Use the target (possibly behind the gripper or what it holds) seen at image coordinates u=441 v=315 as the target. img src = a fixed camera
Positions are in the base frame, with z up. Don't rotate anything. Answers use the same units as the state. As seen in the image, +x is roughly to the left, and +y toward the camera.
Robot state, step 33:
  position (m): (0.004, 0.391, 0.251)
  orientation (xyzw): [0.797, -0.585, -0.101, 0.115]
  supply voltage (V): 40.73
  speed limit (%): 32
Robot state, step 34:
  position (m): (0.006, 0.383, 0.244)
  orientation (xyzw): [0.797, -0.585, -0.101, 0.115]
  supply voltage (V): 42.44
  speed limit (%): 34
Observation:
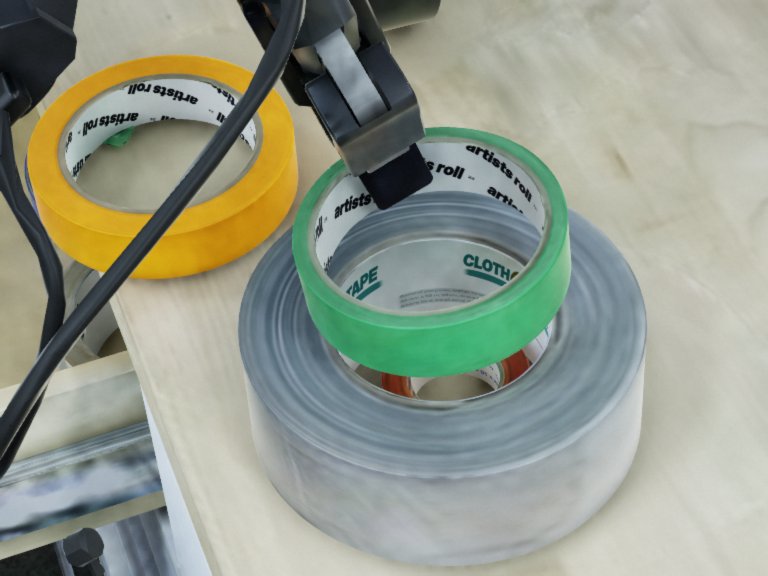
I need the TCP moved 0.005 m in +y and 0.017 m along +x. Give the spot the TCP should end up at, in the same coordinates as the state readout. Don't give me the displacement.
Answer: (0.023, 0.388, 0.244)

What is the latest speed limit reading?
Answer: 34%

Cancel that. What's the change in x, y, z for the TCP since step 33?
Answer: (0.002, -0.008, -0.007)
